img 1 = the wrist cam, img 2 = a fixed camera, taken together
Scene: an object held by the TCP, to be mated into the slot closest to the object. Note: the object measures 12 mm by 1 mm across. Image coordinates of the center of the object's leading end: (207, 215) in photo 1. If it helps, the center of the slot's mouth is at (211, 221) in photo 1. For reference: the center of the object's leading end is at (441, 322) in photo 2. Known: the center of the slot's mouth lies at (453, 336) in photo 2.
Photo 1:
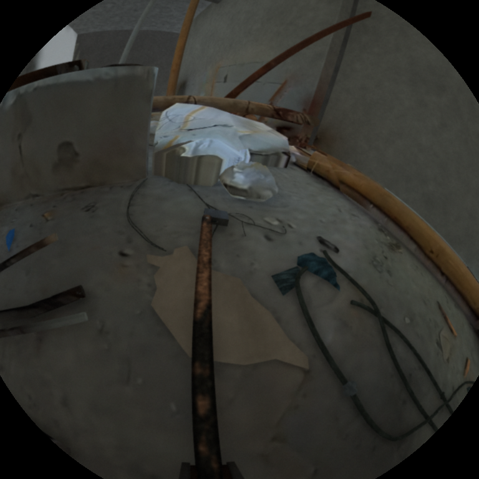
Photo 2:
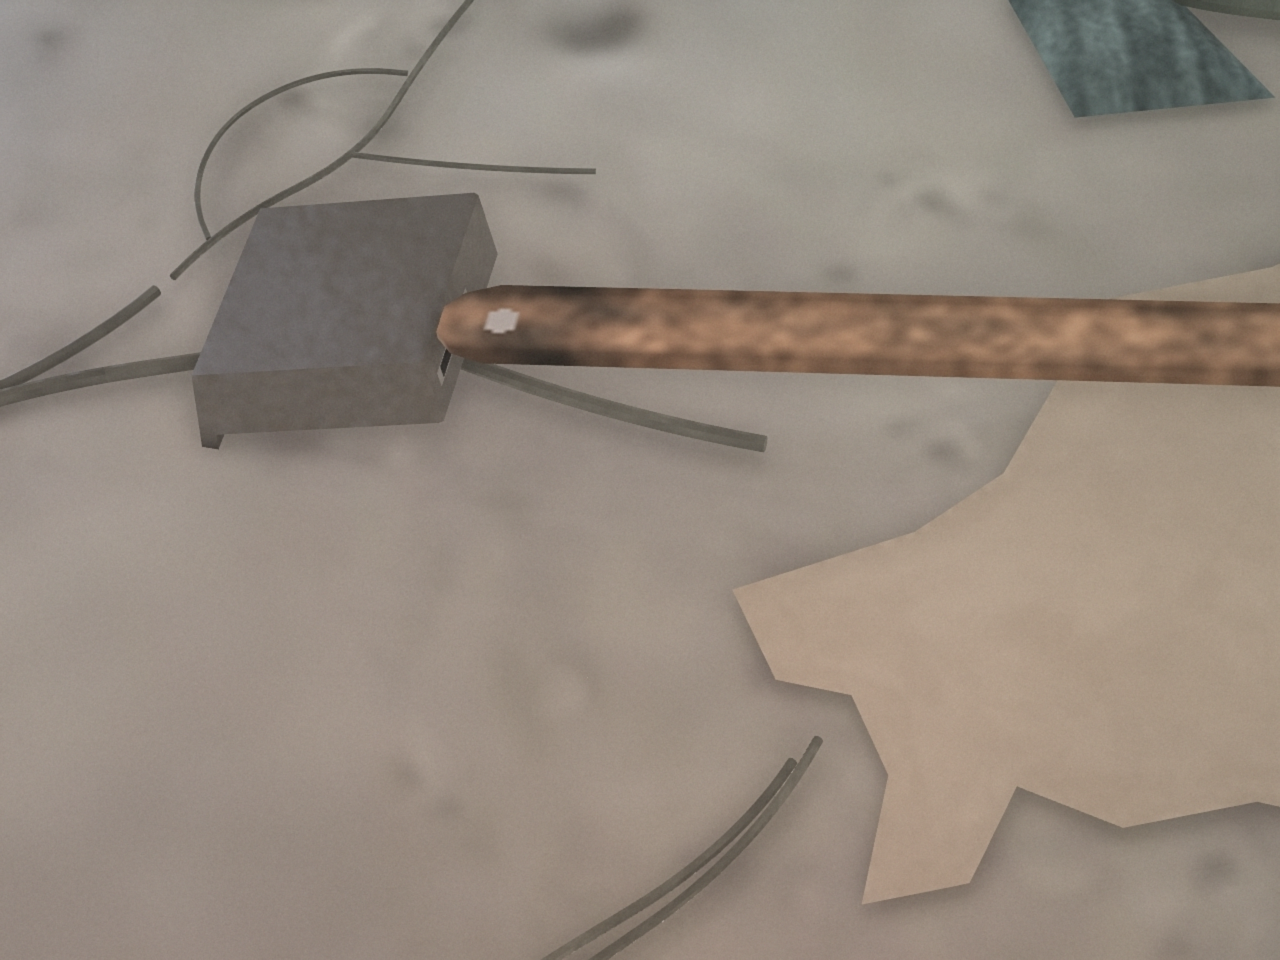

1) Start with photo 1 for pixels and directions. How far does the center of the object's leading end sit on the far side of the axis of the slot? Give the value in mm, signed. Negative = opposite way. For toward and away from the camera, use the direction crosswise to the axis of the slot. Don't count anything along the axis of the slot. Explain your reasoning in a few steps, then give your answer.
Photo 1: leading end at (207, 215), slot at (211, 221)
Photo 2: leading end at (441, 322), slot at (453, 336)
Let g be the gap along the axis, d the offset away from photo 1's camera, and s the offset to the right in photo 1
s ≈ -5.3 mm
In photo 1 it looks -7.0 mm out along the axis: 0.4 g + 0.92 d + 0.03 s = -7.0
In photo 2 it looks -1.3 mm out along the axis: 0.94 g + 0.25 d + 0.22 s = -1.3
Solving: g = 2.1 mm, d = -8.3 mm
Answer: -8.3
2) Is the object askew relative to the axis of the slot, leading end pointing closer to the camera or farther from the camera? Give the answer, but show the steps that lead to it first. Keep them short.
If it were straight, the object would be seen about 22° from end-on
It's seen about 28° from end-on
Its rear end leans 28 - 22 = 6° farther from the camera, so its leading end points closer to the camera
Answer: Closer
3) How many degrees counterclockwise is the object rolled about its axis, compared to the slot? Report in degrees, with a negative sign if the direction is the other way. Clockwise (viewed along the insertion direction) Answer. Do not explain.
3
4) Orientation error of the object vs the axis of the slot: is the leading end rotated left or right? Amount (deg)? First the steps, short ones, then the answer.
Leading end at (207, 215)
50 mm back along its center line: (205, 239)
If it were straight, that would be at (206, 234)
The difference has a component of 0.9 px left
At about 1.03 px/mm, that's 0.9 / 1.03 = 0.9 mm
Its rear end leans asin(0.9 / 50) = 1° that way, so its leading end points right
Answer: 1 degree right
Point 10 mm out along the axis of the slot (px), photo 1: (211, 224)
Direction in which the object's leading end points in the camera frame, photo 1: [-0.11, -0.57, 0.81]
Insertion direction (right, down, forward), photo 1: [-0.13, -0.48, 0.87]
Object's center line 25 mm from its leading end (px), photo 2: (654, 328)
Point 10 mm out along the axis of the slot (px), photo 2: (534, 331)
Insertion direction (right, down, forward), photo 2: [-0.96, 0.04, 0.28]
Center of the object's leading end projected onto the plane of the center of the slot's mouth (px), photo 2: (424, 323)
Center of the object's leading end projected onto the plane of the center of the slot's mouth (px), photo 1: (207, 214)
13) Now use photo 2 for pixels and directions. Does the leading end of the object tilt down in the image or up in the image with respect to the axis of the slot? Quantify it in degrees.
5 degrees up
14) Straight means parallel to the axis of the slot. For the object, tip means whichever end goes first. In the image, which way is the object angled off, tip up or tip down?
Tip up
